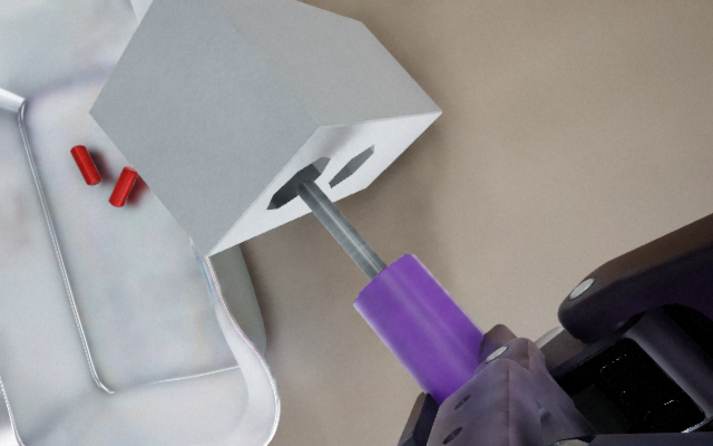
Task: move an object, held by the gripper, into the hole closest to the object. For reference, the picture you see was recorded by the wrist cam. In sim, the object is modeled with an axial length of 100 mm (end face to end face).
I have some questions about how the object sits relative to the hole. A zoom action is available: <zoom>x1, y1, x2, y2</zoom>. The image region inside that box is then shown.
<zoom>210, 100, 540, 430</zoom>
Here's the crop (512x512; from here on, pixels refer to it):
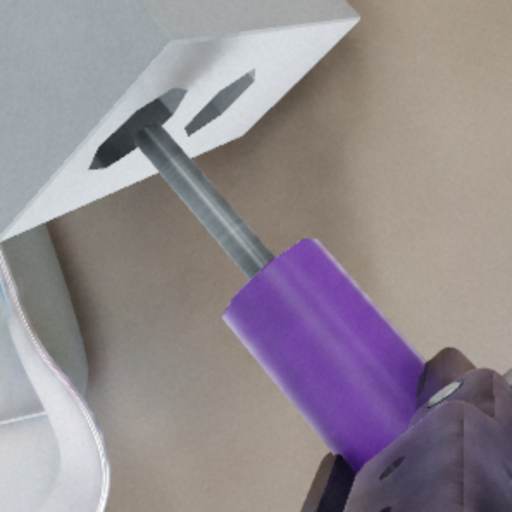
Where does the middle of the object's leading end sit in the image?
(145, 131)
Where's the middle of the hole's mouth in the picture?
(138, 129)
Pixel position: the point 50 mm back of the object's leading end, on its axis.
(323, 339)
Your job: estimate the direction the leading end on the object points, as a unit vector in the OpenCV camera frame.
[-0.63, -0.72, 0.29]
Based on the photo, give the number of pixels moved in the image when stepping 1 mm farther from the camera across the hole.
1.2
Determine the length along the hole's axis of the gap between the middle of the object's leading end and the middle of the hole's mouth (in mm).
1.1 mm
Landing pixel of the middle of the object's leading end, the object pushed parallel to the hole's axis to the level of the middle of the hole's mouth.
(141, 126)
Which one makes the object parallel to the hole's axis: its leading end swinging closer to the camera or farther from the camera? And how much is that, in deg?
Closer, 12°
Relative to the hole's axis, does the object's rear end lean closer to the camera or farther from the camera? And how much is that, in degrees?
Closer, 12°
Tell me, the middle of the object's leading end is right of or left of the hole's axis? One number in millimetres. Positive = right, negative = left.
0.8
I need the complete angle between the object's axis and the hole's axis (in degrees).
12°
